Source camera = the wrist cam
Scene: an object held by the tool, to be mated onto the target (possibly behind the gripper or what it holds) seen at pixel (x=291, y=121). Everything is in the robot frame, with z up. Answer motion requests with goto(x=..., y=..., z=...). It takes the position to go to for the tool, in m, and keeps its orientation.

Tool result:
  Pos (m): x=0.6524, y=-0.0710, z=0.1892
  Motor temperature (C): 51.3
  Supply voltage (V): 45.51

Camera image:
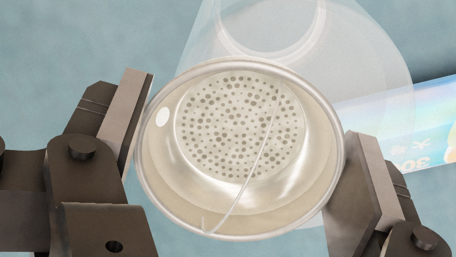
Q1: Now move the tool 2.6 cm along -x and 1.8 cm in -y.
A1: goto(x=0.6264, y=-0.0890, z=0.1892)
